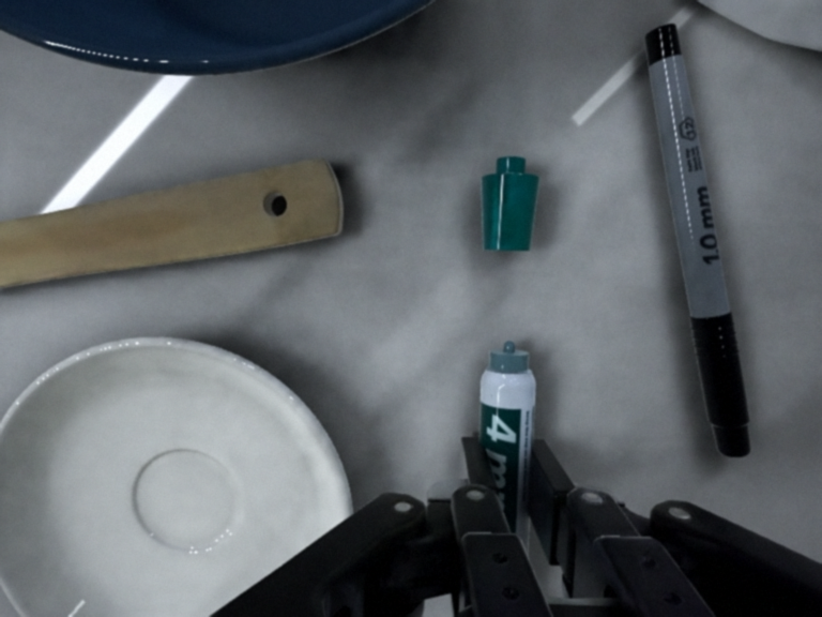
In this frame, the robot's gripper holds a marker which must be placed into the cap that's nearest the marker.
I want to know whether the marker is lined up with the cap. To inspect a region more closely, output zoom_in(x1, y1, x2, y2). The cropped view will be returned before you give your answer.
zoom_in(390, 190, 660, 460)
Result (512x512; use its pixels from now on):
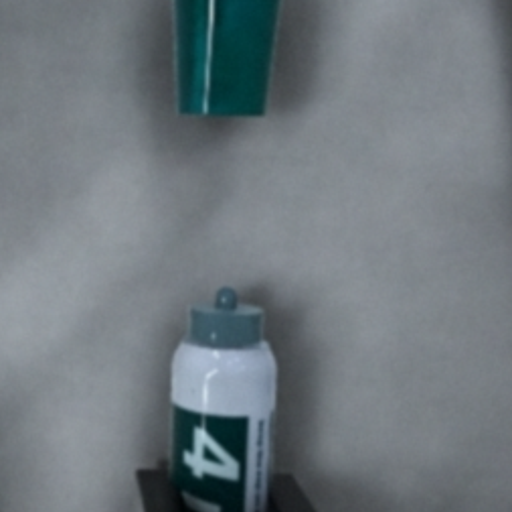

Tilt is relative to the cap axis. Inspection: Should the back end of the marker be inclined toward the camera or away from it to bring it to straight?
The back end should be inclined 3° away from the camera.

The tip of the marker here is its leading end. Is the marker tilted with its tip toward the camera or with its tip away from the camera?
It's tilted 3° with its tip away from the camera.

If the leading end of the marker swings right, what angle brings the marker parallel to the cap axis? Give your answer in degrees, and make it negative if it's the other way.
1
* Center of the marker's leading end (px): [226, 286]
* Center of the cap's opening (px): [220, 115]
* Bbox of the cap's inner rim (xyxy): [181, 114, 261, 116]
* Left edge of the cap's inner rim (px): [180, 114]
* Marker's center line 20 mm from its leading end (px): [222, 402]
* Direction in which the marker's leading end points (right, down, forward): [0.02, -1.00, -0.08]
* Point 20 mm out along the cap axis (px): [214, 234]
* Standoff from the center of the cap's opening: 29 mm
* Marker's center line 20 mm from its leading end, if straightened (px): [221, 400]
